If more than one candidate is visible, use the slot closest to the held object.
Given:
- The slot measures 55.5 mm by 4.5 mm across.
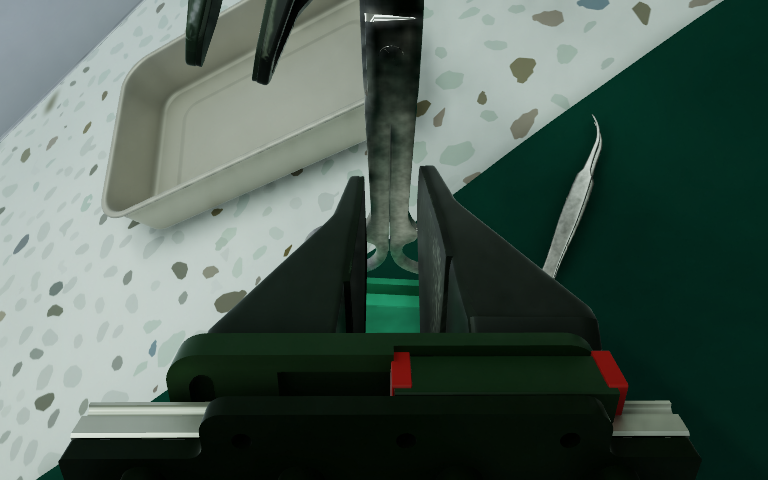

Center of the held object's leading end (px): [389, 272]
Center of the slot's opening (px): [394, 289]
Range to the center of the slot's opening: 20.3 cm
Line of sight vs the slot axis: 39 deg
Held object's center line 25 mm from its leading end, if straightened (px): [394, 219]
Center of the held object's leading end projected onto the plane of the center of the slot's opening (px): [388, 286]
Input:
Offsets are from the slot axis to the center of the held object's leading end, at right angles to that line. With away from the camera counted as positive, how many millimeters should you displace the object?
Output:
-1 mm
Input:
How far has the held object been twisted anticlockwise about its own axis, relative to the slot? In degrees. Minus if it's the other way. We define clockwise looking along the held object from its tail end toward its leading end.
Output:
1
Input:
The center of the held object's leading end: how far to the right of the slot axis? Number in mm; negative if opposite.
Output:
-2
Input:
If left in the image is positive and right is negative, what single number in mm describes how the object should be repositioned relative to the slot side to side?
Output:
-2 mm
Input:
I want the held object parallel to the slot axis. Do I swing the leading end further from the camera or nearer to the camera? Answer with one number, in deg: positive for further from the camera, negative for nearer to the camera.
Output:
-11
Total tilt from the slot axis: 11 deg
